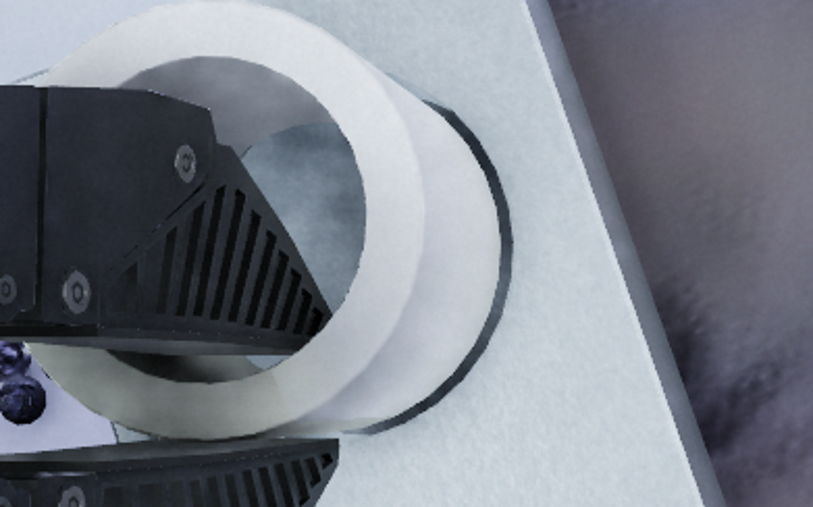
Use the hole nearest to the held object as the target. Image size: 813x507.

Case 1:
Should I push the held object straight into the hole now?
Yes. It's lined up and straight, so guide it straight in.

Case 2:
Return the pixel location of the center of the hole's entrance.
(325, 251)

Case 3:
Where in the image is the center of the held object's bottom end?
(323, 252)

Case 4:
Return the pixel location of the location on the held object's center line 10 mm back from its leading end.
(301, 246)

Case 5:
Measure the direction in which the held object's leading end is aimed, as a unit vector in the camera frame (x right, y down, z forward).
[0.05, 0.04, 1.00]

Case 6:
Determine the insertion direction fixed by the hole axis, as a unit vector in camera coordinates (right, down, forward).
[0.06, 0.03, 1.00]

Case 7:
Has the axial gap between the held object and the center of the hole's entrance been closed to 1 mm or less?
Yes

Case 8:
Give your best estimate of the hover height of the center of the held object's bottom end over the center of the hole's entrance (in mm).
0.9 mm

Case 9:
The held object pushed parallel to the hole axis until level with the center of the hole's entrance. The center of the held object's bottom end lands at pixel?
(325, 252)

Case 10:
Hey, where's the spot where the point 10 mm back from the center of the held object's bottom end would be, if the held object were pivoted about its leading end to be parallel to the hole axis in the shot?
(301, 246)
